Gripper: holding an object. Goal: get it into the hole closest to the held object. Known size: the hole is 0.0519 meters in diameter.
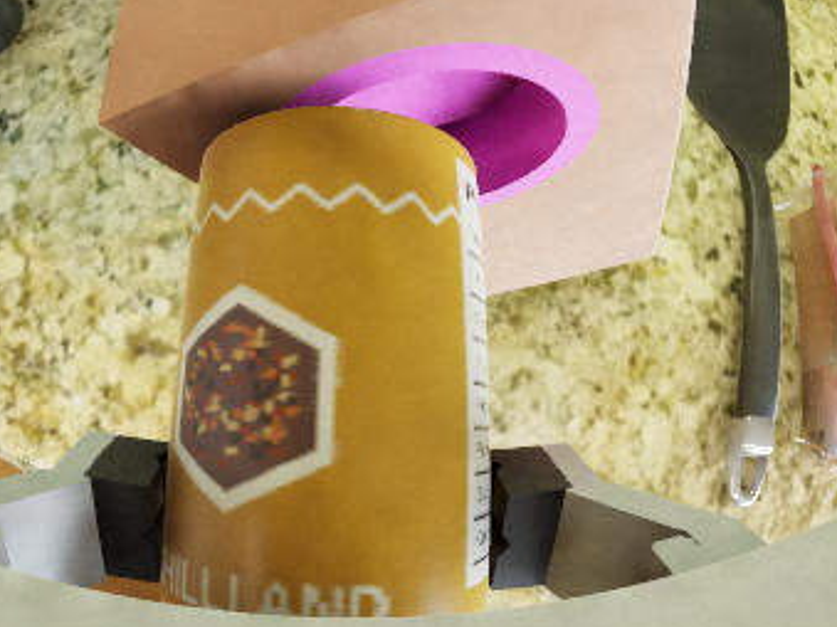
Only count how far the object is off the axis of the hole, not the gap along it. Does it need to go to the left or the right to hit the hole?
right

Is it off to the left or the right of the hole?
left

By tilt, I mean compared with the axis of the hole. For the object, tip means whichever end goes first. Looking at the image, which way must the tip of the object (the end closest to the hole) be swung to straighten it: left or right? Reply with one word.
left

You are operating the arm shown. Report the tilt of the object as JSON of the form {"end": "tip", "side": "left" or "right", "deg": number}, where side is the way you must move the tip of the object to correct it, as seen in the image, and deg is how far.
{"end": "tip", "side": "left", "deg": 5}

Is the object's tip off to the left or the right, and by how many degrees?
The right, 5°

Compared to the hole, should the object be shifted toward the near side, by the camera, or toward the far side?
Toward the far side, 5 mm.

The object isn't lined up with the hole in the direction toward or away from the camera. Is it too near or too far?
Too near

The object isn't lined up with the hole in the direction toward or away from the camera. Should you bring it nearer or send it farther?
Farther
